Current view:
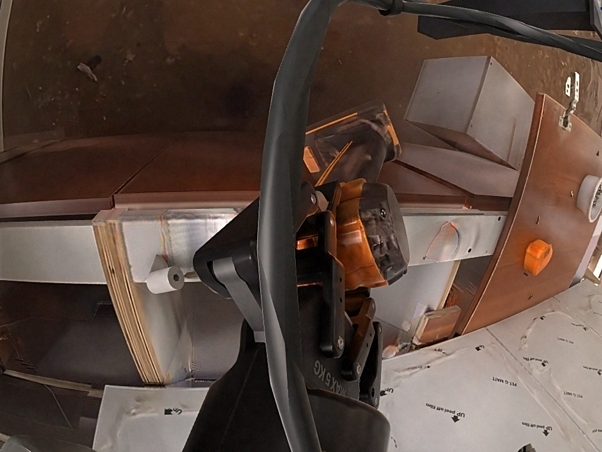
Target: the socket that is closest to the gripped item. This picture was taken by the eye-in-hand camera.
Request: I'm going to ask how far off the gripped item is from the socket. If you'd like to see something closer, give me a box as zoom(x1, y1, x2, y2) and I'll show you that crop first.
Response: zoom(130, 220, 230, 320)
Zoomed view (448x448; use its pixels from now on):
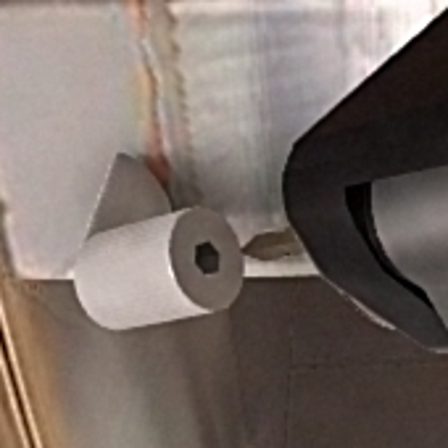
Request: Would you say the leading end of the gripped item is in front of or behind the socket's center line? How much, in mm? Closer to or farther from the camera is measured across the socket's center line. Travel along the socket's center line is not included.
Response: 8.1 mm behind
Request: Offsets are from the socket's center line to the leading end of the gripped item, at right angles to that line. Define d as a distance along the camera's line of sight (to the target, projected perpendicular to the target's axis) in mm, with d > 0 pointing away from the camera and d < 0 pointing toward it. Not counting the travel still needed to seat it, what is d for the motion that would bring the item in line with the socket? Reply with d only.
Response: -8.1
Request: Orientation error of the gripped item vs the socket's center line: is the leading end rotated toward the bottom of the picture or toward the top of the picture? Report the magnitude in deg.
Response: 1° up
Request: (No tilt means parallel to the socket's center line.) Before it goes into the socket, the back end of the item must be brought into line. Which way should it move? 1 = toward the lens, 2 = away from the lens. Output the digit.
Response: 2
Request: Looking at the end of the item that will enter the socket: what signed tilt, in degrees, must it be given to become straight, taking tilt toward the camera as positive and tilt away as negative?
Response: 7°
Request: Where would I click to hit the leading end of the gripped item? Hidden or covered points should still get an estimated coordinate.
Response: (243, 250)
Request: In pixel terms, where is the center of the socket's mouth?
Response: (207, 258)
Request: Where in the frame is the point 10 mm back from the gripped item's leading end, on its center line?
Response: (272, 244)
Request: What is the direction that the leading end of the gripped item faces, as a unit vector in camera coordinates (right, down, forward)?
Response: [-0.86, 0.25, 0.44]
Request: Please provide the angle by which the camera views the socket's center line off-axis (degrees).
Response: 44
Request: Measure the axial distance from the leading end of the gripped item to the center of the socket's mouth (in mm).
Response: 3.0
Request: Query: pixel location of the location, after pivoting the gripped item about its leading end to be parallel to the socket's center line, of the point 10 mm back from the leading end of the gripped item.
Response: (276, 243)
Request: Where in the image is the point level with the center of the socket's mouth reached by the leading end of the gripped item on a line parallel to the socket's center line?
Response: (233, 253)
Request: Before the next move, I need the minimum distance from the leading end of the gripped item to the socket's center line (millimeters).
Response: 8.1
